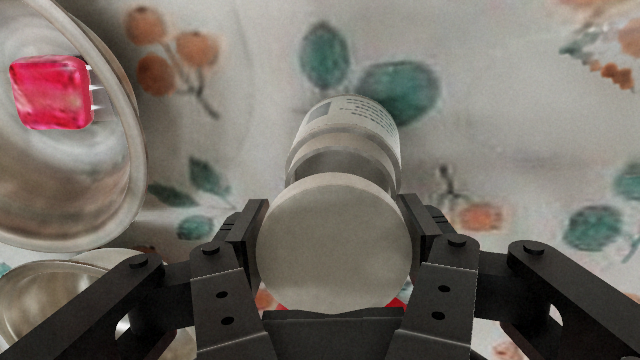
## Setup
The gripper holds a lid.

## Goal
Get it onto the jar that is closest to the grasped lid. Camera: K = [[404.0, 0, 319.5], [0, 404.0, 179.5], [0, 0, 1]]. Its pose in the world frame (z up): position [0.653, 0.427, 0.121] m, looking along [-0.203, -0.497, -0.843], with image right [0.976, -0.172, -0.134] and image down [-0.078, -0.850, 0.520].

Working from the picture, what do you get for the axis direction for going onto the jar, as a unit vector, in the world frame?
[0.00, 0.00, -1.00]

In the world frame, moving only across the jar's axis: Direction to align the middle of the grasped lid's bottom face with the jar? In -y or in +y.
+y

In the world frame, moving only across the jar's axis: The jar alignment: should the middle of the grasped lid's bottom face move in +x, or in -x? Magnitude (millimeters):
1.2 mm +x

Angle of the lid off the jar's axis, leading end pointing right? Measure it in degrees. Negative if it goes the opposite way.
-4

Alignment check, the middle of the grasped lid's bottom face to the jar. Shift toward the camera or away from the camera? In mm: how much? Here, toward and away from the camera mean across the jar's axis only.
6.6 mm toward

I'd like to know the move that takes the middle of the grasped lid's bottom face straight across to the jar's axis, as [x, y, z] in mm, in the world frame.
[1.2, 6.5, 0.0]

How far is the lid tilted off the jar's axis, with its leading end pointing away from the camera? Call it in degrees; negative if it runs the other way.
13

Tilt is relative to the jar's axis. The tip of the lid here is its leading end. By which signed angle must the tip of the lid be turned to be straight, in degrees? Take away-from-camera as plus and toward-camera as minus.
-13°
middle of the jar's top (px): [339, 195]
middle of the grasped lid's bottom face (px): [333, 240]
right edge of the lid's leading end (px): [404, 250]
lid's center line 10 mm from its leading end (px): [333, 255]
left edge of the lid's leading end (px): [261, 230]
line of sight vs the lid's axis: 28°
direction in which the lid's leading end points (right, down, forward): [0.03, -0.33, 0.94]
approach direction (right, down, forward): [0.13, -0.52, 0.84]
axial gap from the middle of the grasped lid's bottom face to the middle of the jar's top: 19.0 mm
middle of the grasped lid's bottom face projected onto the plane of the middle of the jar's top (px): [338, 209]
